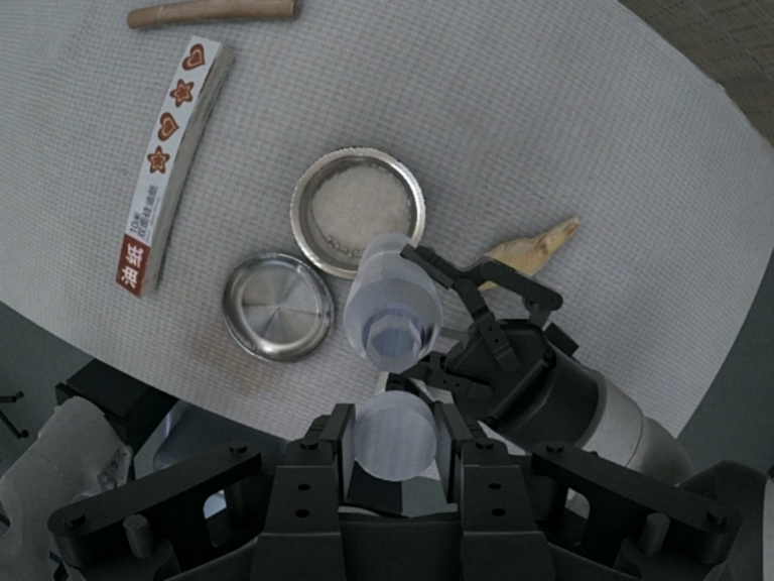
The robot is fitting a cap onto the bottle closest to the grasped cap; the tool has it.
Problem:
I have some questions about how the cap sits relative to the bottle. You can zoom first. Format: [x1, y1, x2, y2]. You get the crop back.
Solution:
[280, 290, 500, 510]
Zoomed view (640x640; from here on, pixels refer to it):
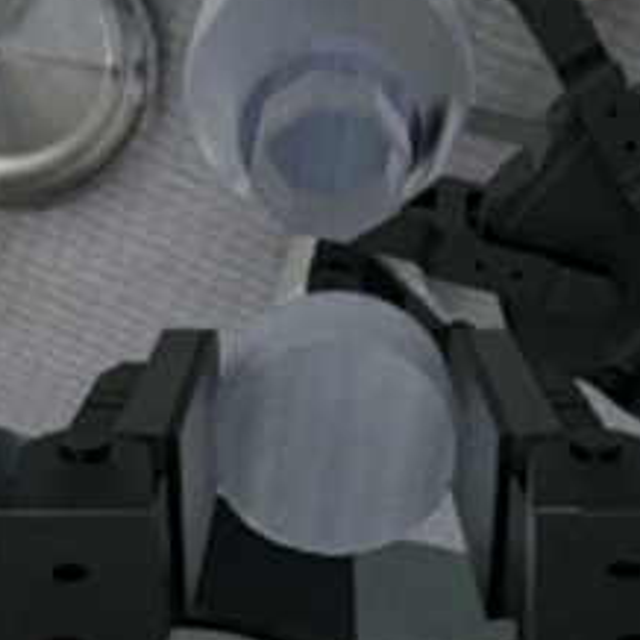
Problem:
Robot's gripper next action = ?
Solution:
Swing the cap's rear end 17 deg farther from the camera, pivoting on its leading end. Move the cap 15.3 mm closer to the camera. Then guide it straight on.
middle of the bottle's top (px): (331, 174)
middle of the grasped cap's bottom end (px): (335, 400)
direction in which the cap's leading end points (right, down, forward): [0.02, -0.02, 1.00]
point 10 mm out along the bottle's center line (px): (332, 204)
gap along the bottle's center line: 38.1 mm
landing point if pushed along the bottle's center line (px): (331, 256)
